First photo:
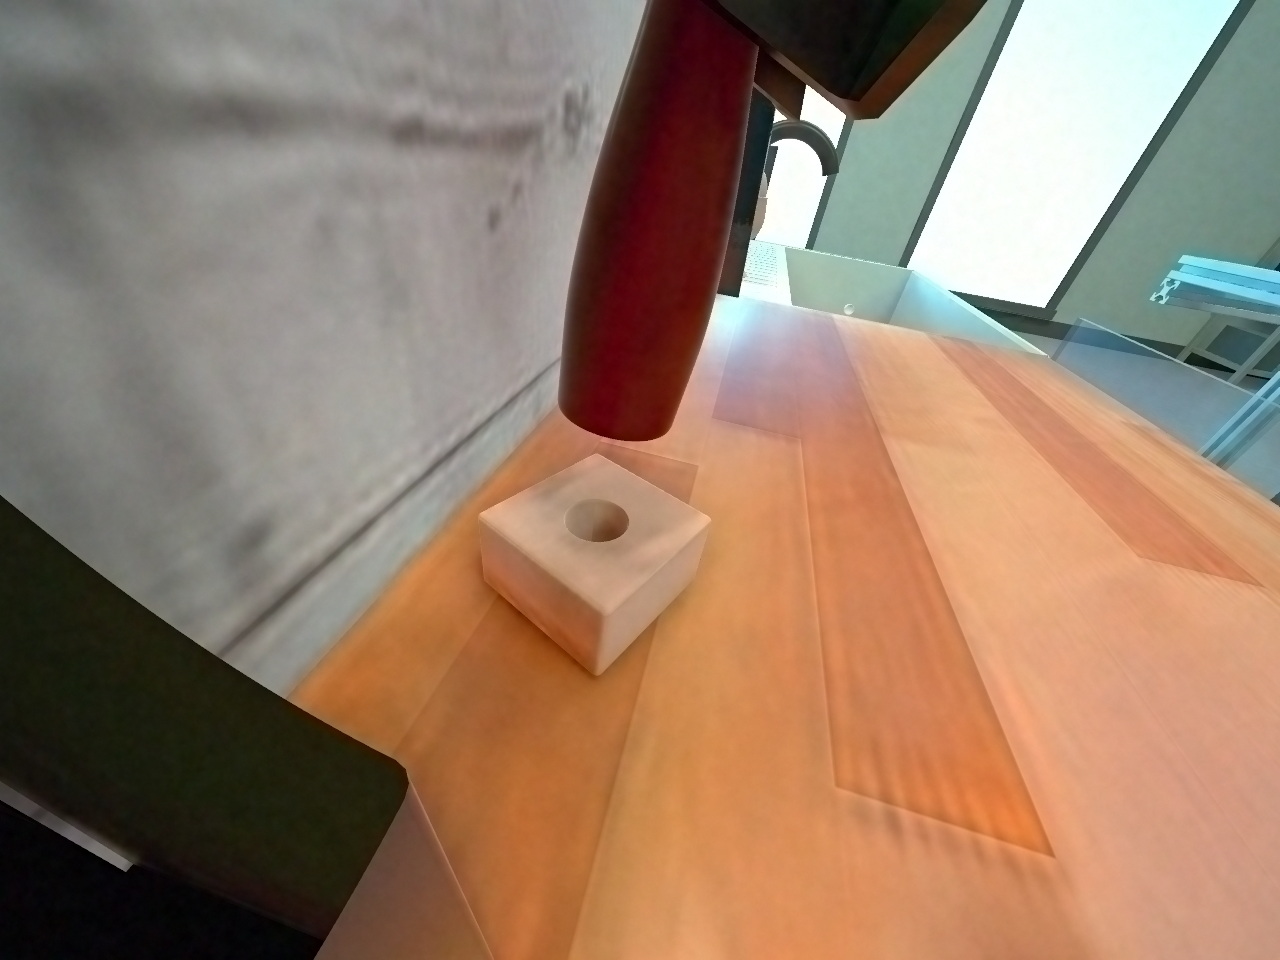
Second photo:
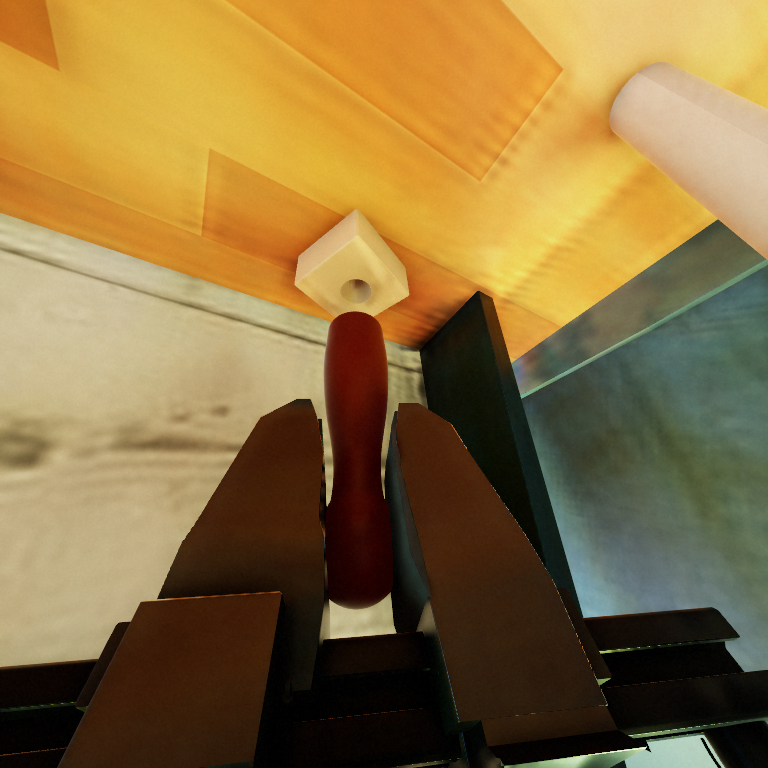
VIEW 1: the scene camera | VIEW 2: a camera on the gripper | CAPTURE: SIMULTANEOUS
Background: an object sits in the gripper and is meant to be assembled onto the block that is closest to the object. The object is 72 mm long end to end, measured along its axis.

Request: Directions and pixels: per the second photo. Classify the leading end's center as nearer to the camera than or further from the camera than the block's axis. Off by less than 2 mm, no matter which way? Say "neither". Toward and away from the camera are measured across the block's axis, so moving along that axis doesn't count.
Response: neither
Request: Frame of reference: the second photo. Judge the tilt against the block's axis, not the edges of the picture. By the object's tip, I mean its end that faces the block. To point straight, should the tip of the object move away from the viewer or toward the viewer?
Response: toward
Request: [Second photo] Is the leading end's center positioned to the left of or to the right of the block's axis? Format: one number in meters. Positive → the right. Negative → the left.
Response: 0.0005
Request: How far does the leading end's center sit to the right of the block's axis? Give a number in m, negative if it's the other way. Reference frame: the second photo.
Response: 0.0005
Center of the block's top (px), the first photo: [600, 515]
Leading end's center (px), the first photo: [615, 412]
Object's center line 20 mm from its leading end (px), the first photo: [647, 270]
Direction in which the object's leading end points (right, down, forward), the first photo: [-0.23, 0.80, 0.55]
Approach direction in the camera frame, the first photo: [-0.13, 0.80, 0.58]
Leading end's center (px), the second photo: [355, 332]
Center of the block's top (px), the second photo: [353, 290]
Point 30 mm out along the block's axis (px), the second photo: [354, 356]
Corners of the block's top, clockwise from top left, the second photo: [292, 284], [358, 234], [410, 295], [350, 331]
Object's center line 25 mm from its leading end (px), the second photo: [356, 394]
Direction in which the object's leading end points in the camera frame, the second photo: [-0.07, -0.77, 0.63]
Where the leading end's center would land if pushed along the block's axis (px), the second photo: [355, 289]
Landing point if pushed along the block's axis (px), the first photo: [603, 517]
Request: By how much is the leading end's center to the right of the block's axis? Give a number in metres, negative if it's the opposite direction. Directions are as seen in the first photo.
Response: 0.0006
